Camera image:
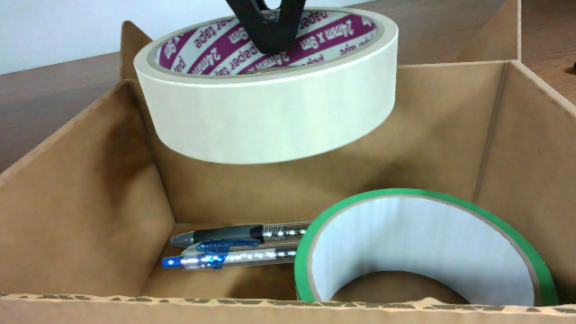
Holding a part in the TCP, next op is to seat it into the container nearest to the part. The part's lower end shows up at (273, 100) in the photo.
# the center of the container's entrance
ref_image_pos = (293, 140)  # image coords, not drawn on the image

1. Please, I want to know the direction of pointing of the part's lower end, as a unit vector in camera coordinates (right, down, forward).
[0.11, 0.83, 0.54]
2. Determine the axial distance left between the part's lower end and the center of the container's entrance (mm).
4.7 mm
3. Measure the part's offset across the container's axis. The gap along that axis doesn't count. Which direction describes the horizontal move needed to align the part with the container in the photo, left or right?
Right
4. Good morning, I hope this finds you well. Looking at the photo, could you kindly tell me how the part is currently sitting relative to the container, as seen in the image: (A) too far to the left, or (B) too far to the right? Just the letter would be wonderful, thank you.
A
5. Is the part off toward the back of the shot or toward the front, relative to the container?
Toward the back
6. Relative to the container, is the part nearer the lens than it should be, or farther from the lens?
Farther
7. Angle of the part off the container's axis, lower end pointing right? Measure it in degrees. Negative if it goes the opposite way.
+1
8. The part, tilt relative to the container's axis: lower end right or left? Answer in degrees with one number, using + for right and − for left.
+1
